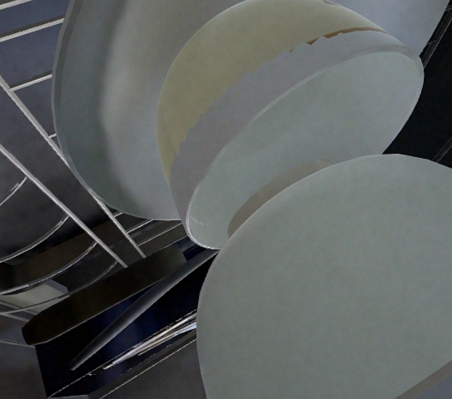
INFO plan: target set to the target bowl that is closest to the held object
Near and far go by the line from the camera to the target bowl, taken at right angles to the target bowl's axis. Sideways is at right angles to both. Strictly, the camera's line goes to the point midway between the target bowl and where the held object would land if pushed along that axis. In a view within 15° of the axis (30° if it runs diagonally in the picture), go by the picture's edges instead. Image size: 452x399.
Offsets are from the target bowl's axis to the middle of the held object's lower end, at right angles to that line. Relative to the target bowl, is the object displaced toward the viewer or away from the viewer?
Toward the viewer
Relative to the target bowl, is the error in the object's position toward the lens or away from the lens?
Toward the lens
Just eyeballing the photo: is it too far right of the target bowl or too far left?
It's too far left.
